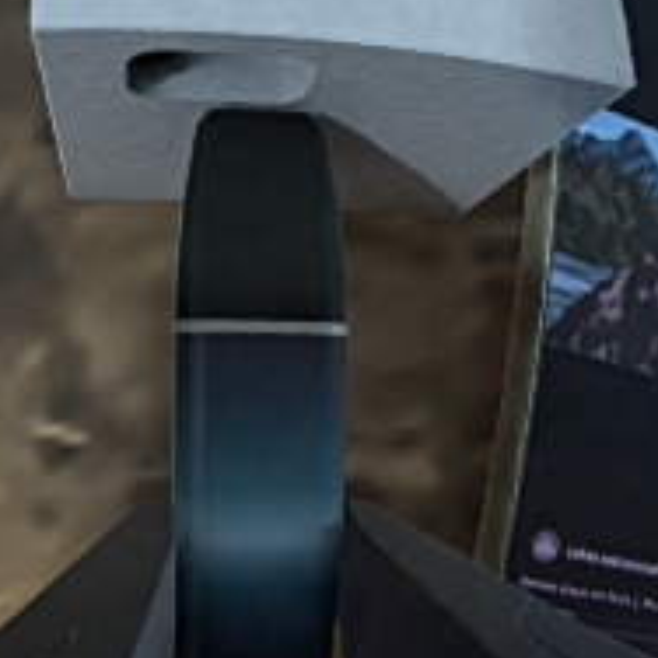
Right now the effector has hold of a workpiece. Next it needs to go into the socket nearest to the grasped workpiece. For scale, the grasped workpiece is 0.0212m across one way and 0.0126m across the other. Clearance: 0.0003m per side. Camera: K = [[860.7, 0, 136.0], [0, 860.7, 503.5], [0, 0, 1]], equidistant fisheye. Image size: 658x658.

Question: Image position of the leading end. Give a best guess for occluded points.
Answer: (258, 114)
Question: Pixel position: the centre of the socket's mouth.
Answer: (219, 77)
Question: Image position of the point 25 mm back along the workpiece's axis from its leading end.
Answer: (259, 309)
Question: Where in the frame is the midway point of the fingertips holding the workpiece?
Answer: (238, 539)
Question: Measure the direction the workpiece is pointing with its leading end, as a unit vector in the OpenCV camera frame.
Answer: [0.00, -0.99, -0.17]
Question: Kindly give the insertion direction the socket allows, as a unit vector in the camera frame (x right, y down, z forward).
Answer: [0.02, -1.00, -0.04]
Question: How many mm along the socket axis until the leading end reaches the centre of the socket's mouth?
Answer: 0.8 mm
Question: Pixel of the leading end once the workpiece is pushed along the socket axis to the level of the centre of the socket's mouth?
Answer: (258, 108)
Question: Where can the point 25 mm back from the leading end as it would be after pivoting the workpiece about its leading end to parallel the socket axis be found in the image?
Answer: (260, 306)
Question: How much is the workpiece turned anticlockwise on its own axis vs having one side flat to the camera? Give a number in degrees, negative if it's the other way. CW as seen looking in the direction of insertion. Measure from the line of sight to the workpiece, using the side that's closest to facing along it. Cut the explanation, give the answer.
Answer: -8
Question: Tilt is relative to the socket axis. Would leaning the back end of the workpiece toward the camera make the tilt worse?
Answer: No
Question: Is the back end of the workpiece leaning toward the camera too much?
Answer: No
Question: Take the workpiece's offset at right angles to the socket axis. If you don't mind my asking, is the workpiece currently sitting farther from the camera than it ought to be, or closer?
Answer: farther
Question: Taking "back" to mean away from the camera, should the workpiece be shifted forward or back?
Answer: forward
